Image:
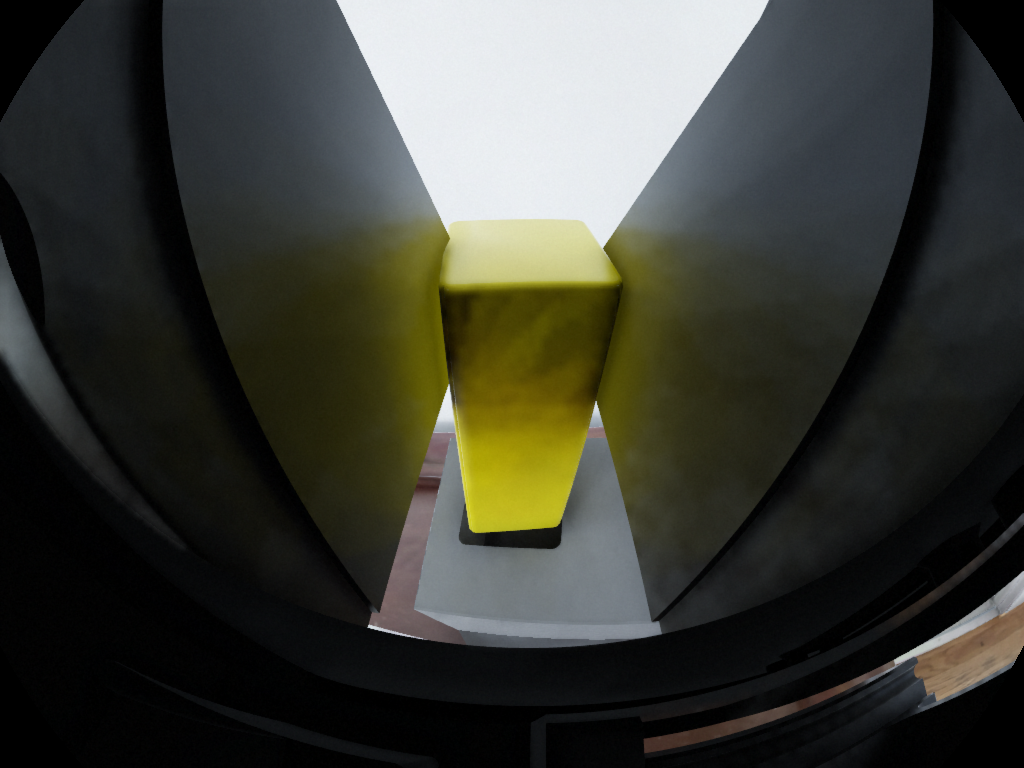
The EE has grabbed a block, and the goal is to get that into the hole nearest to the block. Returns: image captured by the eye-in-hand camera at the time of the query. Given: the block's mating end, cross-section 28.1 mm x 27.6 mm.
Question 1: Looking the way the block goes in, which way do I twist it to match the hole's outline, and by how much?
Clockwise, 12°
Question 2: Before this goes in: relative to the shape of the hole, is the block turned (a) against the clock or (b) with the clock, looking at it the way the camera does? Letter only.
a
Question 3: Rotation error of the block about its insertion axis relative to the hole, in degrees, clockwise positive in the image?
-12
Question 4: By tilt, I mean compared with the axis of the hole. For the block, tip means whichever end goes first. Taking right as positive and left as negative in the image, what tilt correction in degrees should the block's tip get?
11°
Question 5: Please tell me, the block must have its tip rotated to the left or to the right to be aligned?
To the right.
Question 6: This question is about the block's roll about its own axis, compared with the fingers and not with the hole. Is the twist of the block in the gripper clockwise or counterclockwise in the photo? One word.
counterclockwise
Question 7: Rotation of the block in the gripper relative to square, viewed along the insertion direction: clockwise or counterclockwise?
Counterclockwise
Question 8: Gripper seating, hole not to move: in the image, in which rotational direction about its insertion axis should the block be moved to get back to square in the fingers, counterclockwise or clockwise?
Clockwise
